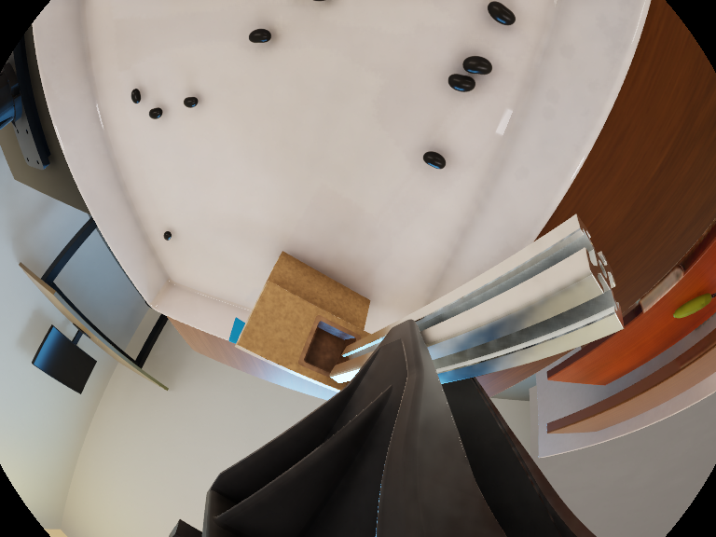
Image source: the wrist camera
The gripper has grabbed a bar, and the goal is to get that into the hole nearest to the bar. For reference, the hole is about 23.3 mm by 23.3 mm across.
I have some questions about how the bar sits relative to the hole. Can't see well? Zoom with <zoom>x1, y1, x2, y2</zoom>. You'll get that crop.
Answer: <zoom>270, 300, 410, 440</zoom>
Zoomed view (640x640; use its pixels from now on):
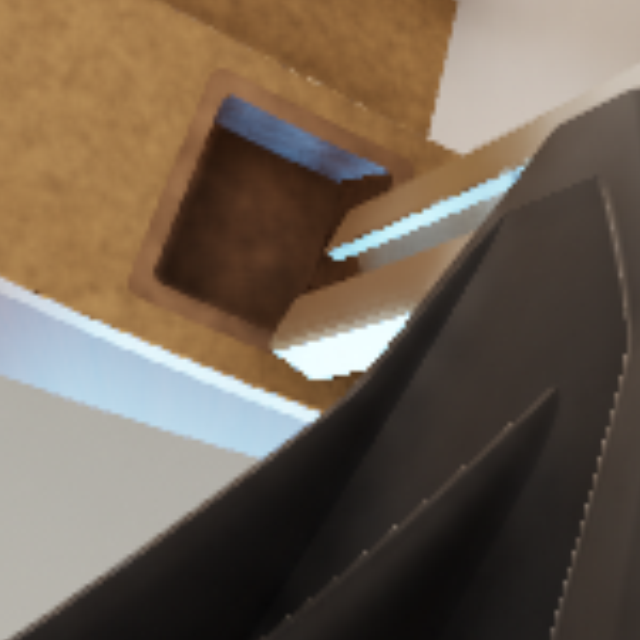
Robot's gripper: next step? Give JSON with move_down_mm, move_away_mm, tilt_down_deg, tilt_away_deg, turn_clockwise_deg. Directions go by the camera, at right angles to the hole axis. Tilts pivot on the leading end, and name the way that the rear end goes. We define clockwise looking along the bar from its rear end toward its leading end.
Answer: {"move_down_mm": -12.0, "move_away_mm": -10.0, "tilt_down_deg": 7, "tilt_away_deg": 1, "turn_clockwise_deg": -13}
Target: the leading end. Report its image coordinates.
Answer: [380, 323]
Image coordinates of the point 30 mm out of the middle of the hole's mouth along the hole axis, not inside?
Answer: [404, 205]
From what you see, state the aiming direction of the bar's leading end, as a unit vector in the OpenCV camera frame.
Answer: [-0.45, 0.43, 0.78]
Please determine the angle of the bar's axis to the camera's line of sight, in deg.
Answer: 27 degrees
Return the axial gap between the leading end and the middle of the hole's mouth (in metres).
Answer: 0.0037 m
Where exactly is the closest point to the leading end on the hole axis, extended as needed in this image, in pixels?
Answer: [291, 223]
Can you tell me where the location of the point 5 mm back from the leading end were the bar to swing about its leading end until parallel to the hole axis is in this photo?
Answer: [401, 323]
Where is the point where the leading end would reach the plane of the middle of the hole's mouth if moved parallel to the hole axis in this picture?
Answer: [365, 323]
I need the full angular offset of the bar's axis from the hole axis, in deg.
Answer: 7 degrees
